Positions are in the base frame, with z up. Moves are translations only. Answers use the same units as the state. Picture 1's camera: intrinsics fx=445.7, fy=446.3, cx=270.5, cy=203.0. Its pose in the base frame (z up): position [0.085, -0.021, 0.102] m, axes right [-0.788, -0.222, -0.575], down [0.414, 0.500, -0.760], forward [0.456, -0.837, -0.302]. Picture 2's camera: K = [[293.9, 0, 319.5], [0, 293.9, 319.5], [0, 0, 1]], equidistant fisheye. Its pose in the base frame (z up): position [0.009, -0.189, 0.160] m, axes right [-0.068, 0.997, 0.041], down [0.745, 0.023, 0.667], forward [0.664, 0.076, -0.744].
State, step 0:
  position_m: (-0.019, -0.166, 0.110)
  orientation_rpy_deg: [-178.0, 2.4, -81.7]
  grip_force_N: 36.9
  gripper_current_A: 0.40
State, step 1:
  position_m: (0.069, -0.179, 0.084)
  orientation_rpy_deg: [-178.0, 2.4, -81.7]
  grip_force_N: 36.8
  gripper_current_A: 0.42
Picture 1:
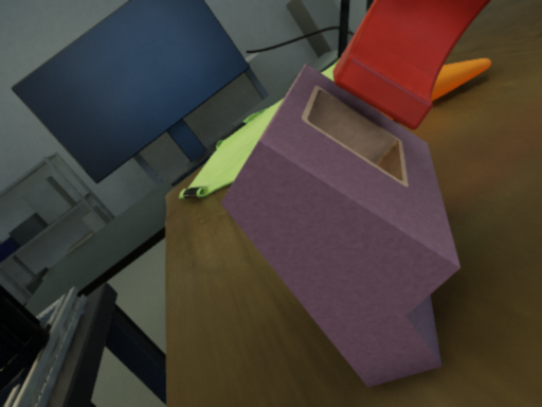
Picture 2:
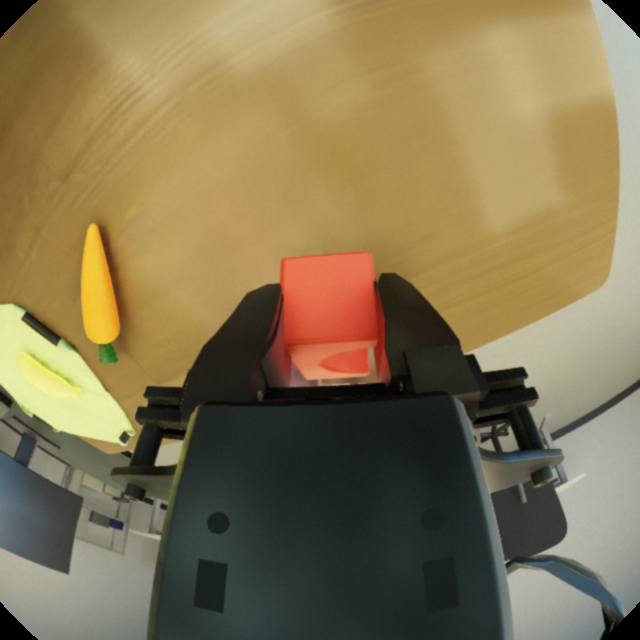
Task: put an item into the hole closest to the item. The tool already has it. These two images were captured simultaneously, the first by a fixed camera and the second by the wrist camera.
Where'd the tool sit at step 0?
(-0.019, -0.166, 0.110)
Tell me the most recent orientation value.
[-178.0, 2.4, -81.7]
